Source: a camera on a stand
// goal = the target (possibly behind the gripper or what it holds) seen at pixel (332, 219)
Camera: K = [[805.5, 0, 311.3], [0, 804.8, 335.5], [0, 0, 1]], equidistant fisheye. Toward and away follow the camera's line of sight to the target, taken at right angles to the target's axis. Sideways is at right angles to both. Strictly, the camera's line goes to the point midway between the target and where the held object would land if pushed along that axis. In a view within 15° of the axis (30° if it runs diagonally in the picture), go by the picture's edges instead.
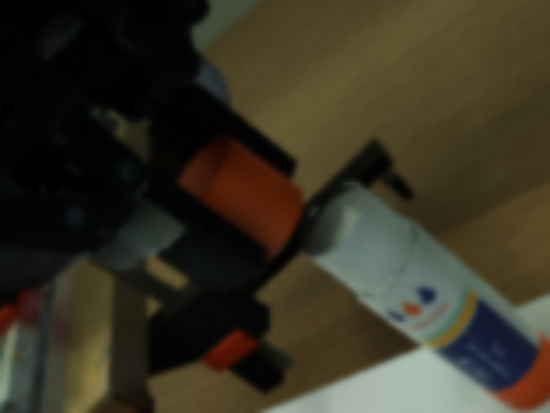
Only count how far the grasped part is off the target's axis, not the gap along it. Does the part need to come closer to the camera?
Yes.
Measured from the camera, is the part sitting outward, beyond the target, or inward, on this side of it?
Outward
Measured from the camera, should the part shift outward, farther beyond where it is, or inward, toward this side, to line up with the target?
Inward
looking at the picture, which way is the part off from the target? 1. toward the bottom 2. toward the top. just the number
1
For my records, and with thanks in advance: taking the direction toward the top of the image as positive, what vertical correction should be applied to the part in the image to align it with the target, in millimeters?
+12.1 mm
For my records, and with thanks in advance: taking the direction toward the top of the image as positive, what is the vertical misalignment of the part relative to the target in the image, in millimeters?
-12.1 mm
